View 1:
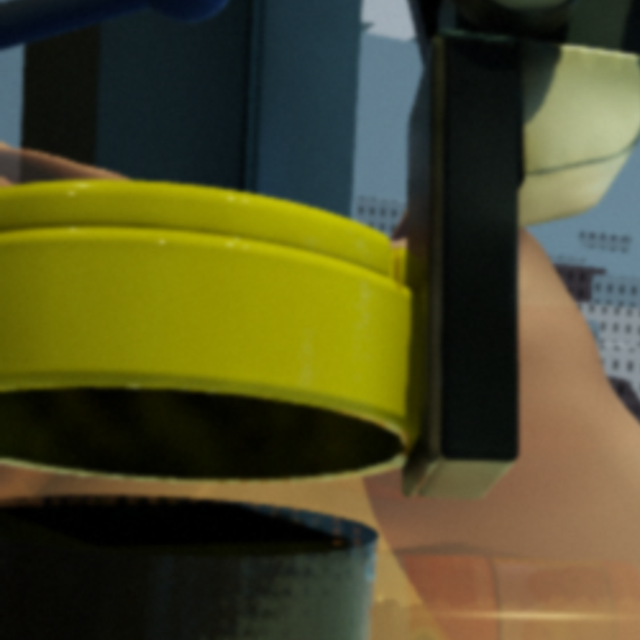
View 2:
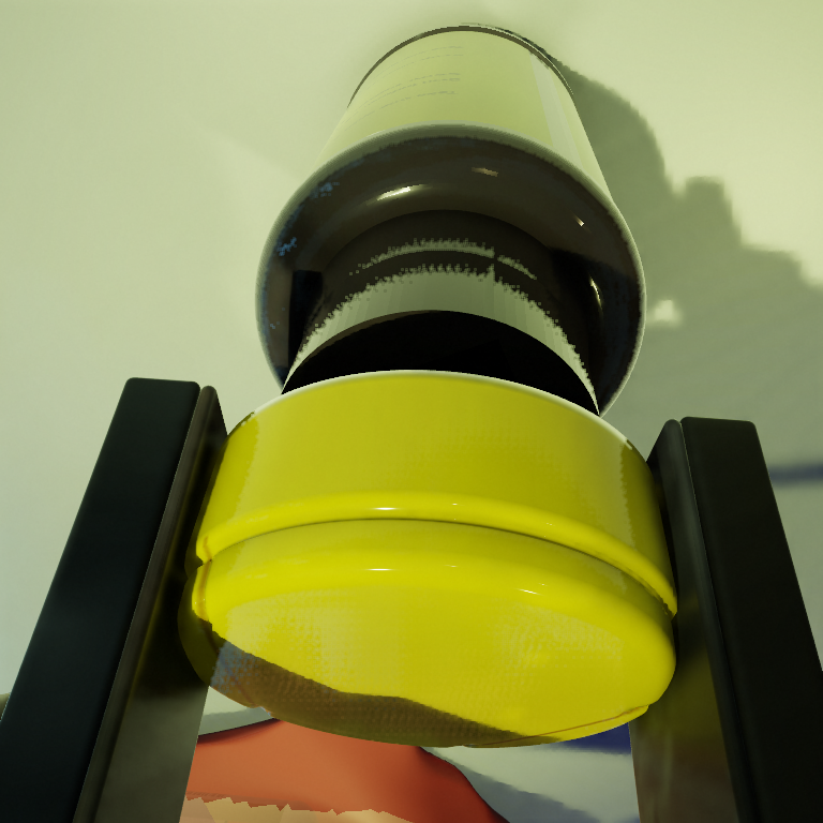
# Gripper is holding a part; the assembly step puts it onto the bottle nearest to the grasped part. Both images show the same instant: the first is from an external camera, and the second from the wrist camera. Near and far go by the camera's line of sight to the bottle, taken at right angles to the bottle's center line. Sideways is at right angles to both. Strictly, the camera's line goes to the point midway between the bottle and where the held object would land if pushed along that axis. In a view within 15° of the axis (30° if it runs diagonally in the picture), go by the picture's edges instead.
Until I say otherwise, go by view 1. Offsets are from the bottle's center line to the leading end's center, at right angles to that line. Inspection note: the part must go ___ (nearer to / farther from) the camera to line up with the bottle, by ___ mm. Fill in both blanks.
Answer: Nearer to, 1 mm
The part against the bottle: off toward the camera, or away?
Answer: away
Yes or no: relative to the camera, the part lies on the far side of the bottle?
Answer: Yes
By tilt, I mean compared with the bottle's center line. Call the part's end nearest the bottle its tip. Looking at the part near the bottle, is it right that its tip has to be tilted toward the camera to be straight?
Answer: No
